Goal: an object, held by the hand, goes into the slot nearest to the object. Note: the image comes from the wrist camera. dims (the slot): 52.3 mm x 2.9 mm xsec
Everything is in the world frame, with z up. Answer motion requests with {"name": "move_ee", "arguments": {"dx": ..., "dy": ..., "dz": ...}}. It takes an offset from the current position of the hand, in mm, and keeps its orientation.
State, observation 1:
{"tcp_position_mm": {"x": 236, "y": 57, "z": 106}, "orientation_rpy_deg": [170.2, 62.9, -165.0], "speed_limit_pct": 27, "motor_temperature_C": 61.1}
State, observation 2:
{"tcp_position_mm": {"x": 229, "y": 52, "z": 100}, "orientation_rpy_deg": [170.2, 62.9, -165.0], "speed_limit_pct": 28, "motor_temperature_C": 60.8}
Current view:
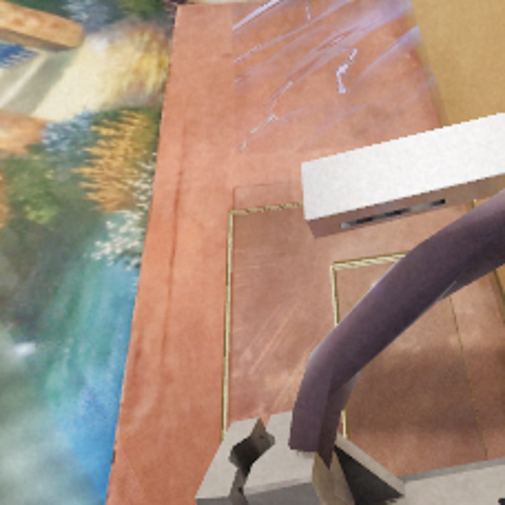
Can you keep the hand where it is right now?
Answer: {"name": "move_ee", "arguments": {"dx": 0, "dy": 0, "dz": 0}}
